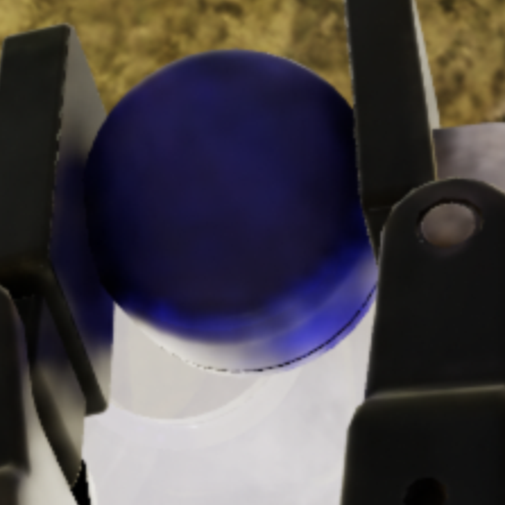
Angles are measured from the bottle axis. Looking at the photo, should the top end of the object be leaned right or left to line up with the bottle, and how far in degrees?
Right, 9°
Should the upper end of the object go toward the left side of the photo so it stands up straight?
No
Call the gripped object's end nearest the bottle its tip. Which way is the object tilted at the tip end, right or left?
Right
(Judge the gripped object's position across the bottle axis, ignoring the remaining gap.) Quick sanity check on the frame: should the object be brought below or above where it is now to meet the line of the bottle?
Below
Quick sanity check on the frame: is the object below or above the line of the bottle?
Above
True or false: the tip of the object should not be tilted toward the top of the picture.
False
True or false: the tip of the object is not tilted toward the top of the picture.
True
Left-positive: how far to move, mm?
9.0 mm
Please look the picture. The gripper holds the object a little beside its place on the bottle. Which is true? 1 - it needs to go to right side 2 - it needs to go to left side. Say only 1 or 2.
2
